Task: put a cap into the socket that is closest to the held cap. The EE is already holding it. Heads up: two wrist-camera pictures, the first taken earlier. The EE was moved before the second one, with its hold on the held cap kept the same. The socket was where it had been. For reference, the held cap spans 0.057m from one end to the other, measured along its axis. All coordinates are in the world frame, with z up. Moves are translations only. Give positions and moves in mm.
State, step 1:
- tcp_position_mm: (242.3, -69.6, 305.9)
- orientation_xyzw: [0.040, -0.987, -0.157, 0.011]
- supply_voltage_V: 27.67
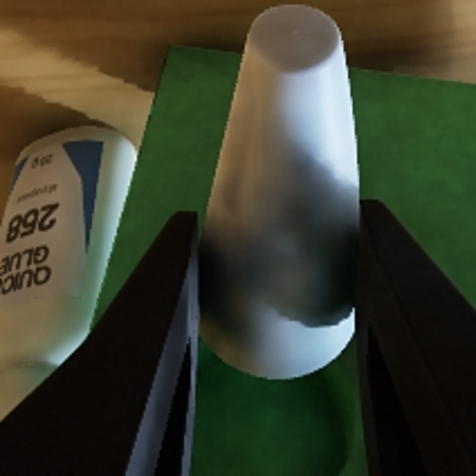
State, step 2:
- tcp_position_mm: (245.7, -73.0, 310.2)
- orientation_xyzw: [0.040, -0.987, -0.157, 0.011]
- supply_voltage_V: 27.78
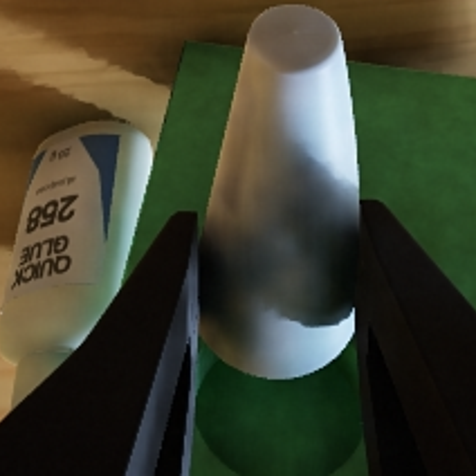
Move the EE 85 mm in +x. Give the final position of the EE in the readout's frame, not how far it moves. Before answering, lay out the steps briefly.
Now at (245.7, -73.0, 310.2)
Move by (85.0, 0.0, 0.0)
x: 245.7 + 85.0 = 330.7
y: -73.0 + 0.0 = -73.0
z: 310.2 + 0.0 = 310.2
So: (330.7, -73.0, 310.2)
